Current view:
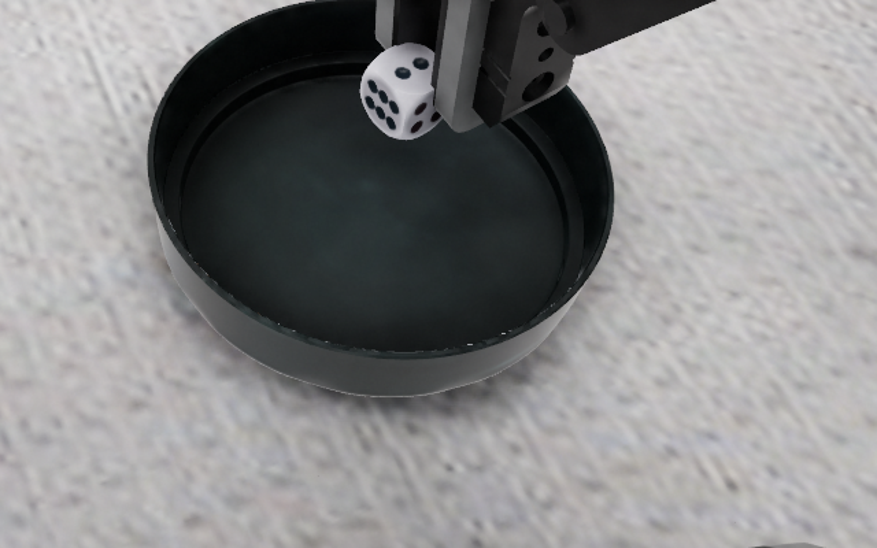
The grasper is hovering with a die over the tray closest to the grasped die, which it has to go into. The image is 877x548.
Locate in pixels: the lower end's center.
[402, 113]
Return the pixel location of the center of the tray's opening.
[386, 159]
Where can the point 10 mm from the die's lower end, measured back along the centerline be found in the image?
[410, 74]
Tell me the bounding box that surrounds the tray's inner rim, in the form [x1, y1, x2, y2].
[155, 0, 607, 350]
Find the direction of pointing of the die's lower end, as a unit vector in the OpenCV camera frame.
[-0.16, 0.57, 0.81]
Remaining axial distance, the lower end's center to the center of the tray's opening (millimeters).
4 mm
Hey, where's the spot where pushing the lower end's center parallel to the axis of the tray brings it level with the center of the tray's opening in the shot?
[399, 127]
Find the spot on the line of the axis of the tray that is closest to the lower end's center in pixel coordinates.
[389, 145]
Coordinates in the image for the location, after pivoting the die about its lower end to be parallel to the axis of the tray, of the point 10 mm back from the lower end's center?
[410, 73]
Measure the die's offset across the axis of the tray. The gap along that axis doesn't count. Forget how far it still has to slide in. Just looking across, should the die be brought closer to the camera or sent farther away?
closer
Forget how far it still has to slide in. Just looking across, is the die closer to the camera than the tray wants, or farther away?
farther away
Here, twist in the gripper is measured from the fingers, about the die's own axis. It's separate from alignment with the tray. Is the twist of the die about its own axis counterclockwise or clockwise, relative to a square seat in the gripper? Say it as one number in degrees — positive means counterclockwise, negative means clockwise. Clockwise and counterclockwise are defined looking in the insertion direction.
5.8
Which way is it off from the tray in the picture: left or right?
Right
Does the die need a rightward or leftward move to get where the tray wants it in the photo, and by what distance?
Leftward, 1 mm
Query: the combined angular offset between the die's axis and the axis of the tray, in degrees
0.8
